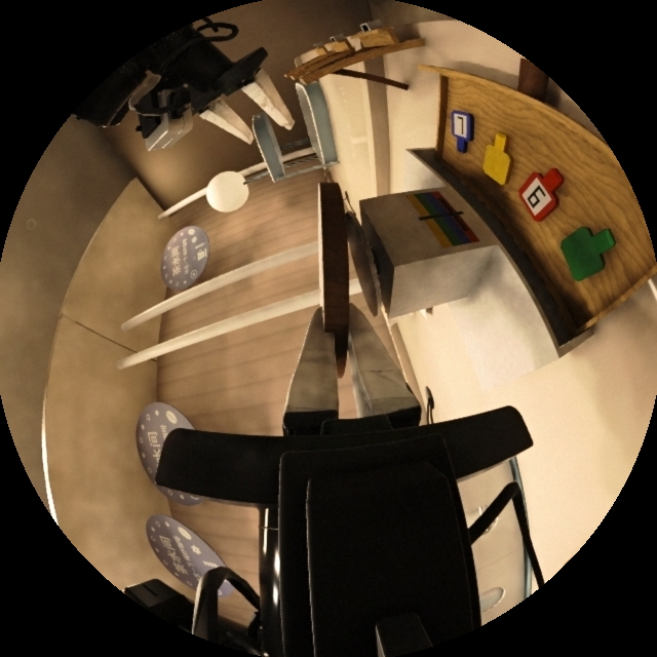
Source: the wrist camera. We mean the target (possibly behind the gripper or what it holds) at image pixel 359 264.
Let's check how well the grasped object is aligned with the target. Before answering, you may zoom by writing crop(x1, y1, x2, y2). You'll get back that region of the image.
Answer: crop(200, 140, 460, 400)
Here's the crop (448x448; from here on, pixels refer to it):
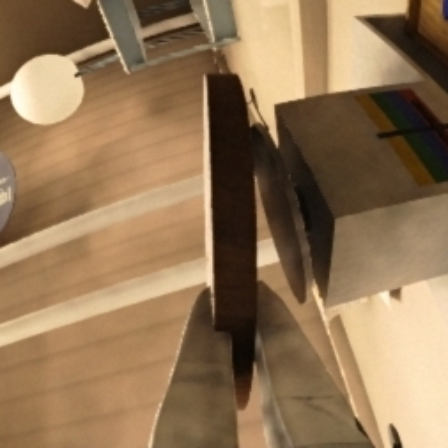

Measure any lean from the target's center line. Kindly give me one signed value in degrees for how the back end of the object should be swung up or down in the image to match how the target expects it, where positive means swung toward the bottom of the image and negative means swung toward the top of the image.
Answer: +15°

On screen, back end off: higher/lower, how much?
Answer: Higher, 15°

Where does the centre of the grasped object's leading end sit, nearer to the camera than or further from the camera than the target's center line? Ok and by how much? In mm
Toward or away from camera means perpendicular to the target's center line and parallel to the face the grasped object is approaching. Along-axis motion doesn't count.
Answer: Unclear from this view: probably between 18 mm nearer and 5 mm further. A closer look or another angle would help.

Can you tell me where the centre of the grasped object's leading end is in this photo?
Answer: [234, 242]

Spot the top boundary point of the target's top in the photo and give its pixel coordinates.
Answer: [249, 127]

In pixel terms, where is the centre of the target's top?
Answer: [275, 215]

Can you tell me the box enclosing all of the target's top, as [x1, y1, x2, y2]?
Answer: [249, 124, 305, 305]

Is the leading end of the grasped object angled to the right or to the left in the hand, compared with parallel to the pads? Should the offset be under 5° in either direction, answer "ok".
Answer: right

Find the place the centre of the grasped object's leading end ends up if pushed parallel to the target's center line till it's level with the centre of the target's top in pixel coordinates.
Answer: [279, 229]

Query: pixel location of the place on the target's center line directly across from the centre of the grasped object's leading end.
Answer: [230, 227]

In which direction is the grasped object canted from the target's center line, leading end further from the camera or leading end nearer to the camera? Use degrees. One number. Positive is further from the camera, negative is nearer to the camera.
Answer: 4

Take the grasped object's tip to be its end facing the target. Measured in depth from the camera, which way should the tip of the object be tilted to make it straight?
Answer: Toward the camera
